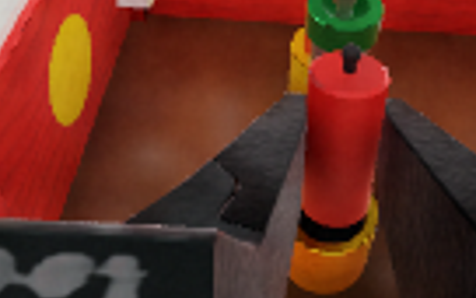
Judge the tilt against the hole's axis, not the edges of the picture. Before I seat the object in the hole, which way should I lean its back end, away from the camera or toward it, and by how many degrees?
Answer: Toward the camera, by 12 degrees.
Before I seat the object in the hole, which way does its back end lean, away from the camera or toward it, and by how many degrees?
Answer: Away from the camera, by 12 degrees.
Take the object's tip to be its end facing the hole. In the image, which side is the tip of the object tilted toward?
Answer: Right
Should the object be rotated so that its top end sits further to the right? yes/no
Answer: yes
